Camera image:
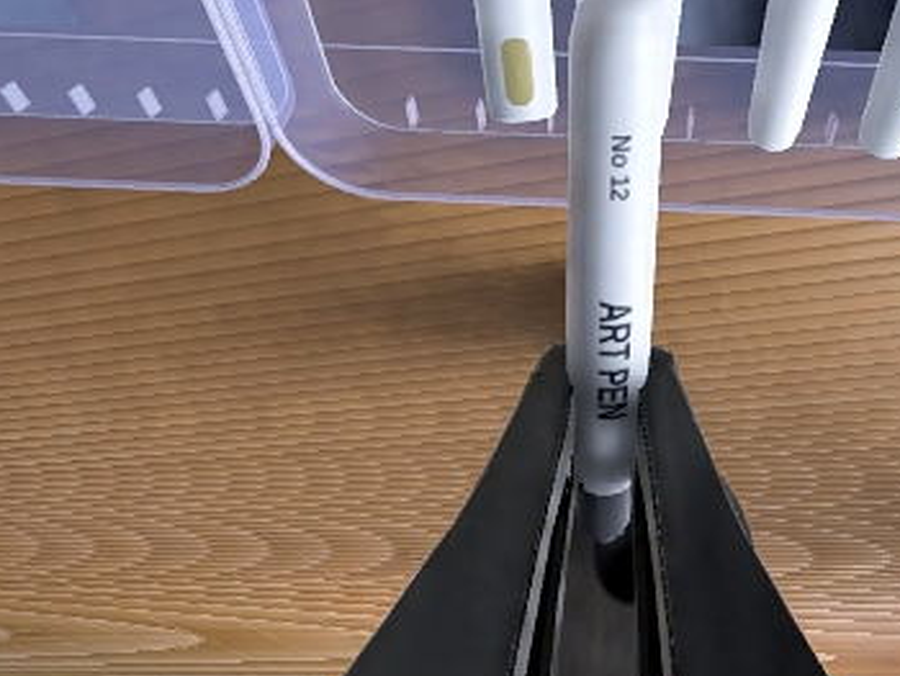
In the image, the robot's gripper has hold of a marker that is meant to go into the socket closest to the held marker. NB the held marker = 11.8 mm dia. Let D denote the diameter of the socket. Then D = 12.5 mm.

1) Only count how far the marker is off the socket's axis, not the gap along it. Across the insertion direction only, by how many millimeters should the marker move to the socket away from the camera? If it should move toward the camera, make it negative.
-2.2 mm
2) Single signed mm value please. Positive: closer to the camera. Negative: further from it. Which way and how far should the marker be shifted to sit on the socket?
2.2
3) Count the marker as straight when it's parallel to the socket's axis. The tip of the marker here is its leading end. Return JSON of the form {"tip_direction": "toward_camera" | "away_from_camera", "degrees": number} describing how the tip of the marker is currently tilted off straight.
{"tip_direction": "toward_camera", "degrees": 9}
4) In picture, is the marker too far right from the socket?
No
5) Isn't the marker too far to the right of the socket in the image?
No
